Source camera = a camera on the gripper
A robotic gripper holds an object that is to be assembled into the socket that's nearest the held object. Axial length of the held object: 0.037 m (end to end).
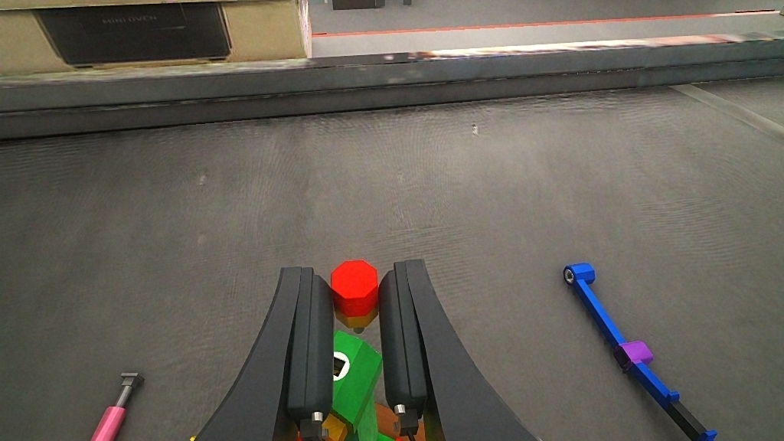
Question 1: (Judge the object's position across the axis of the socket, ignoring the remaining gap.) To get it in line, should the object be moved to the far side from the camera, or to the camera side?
To the camera side, 3.6 mm.

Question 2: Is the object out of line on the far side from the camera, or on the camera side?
On the far side from the camera, 3.6 mm.
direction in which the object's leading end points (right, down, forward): [-0.02, 0.70, 0.71]
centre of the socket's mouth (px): (334, 365)
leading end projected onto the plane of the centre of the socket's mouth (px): (361, 351)
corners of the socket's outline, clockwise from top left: (331, 356), (344, 361), (337, 375), (324, 369)
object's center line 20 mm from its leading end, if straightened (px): (355, 303)

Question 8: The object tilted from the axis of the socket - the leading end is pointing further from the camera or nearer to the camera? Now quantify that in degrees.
1 degree further
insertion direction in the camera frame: [-0.01, 0.72, 0.70]

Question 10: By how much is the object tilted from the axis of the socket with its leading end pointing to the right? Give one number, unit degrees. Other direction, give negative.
-1
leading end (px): (358, 330)
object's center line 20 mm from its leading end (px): (356, 304)
